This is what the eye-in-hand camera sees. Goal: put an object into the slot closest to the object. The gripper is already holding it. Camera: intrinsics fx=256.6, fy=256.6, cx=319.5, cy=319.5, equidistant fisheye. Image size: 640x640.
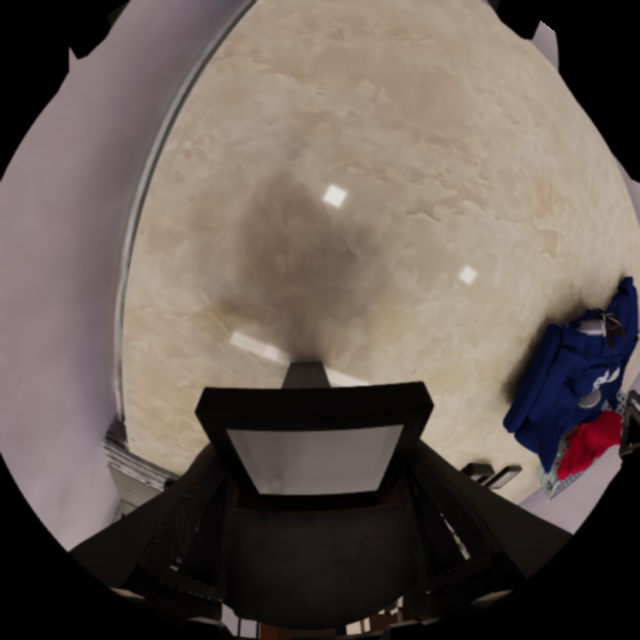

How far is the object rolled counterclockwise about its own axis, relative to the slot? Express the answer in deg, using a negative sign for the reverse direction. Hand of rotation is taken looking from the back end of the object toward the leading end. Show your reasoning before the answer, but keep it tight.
Across its leading end, its midline runs from (247, 488) to (388, 484)
Matched to the slot, that would run from (247, 489) to (388, 484)
So it's rolled about 0°
So: 0
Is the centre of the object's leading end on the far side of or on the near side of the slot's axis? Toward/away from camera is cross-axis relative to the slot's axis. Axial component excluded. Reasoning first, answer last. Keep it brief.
Leading end at (318, 490), slot at (305, 496)
Gap along the axis ≈ 3.1 mm
Pushed straight in, it lands at (318, 493)
Its miss has a component of 2.4 px to the far side
Scale that way ≈ 1.7 px/mm
Offset = 2.4 / 1.7 = 1.4 mm
So: Far side
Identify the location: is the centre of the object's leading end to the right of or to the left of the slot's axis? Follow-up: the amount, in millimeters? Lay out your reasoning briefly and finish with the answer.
Leading end at (318, 490), slot at (305, 496)
Gap along the axis ≈ 3.1 mm
Pushed straight in, it lands at (318, 493)
Its miss has a component of 13.5 px right
Scale that way ≈ 2.03 px/mm
Offset = 13.5 / 2.03 = 6.7 mm
So: Right, 6.7 mm
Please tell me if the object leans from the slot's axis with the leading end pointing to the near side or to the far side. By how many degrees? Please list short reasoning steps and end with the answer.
If it were straight, the object would be seen about 26° from end-on
It's seen about 21° from end-on
Its back end leans 26 - 21 = 5° to the near side, so its leading end points to the far side
So: Far side, 5°
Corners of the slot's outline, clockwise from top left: (234, 480), (378, 478), (383, 504), (229, 506)
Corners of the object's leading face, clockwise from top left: (249, 479), (386, 475), (390, 494), (246, 498)
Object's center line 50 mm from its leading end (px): (315, 438)
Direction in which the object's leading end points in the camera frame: [0.01, 0.86, 0.51]
